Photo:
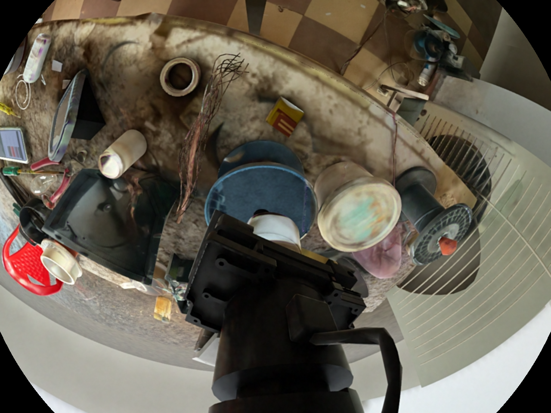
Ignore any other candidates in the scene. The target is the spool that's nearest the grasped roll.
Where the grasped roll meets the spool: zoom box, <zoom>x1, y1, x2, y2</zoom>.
<zoom>130, 70, 390, 330</zoom>
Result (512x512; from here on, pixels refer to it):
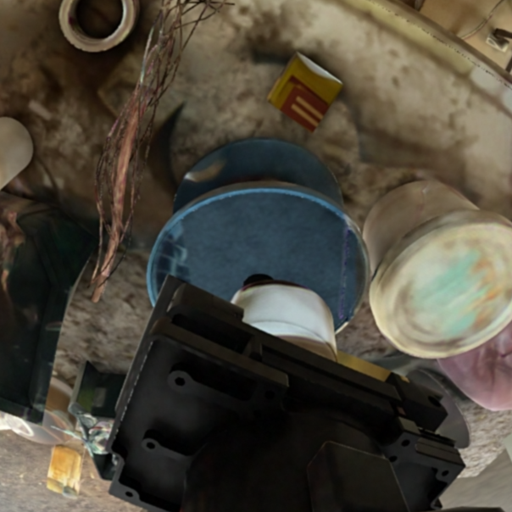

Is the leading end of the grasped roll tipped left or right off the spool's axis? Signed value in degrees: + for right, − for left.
13

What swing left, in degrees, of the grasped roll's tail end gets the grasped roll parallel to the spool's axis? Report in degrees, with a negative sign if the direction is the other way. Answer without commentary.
-13

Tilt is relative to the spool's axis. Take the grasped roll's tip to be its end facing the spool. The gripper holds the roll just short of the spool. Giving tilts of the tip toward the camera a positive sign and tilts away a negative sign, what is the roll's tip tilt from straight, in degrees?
-3°

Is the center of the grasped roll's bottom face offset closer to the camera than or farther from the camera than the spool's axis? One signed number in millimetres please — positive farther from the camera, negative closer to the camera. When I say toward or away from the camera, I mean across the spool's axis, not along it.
-9.8

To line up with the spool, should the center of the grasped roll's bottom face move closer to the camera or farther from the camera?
Farther

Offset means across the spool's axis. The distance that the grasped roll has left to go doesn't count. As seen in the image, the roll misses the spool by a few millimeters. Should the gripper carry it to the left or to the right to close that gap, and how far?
To the left, 8.7 mm

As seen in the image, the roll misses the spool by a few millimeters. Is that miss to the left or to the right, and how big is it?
To the right, 8.7 mm

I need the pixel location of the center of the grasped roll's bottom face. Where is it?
[279, 320]

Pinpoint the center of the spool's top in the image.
[260, 287]

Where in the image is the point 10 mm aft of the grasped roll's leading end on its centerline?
[276, 335]

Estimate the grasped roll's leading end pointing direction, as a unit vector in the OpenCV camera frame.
[0.13, -0.59, 0.80]

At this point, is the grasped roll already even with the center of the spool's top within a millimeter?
No

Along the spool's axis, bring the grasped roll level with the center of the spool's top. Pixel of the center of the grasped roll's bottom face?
[274, 272]

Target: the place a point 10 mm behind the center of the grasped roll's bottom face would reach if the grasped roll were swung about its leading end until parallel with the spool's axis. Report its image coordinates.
[281, 335]
